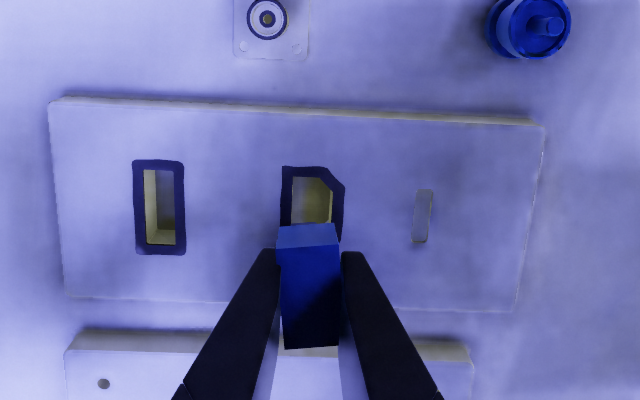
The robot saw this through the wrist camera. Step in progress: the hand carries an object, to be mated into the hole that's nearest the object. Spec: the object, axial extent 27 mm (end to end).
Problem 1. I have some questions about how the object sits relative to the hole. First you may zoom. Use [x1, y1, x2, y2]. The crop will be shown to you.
[220, 170, 420, 370]
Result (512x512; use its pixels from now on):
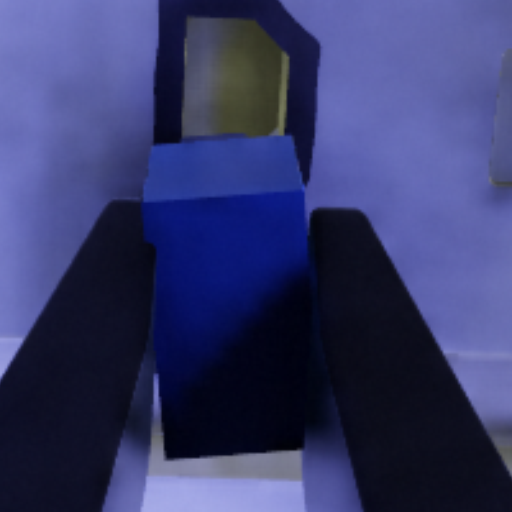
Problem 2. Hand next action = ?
Tilt the object's tail end 5.5° further from the camera, pivoting on its leading end. Shift the object 8.7 mm nearer to the camera. Then push it straight in.
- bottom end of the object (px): [230, 217]
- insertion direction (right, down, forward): [-0.03, -0.30, 0.95]
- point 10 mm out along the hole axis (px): [235, 148]
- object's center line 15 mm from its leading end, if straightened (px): [231, 289]
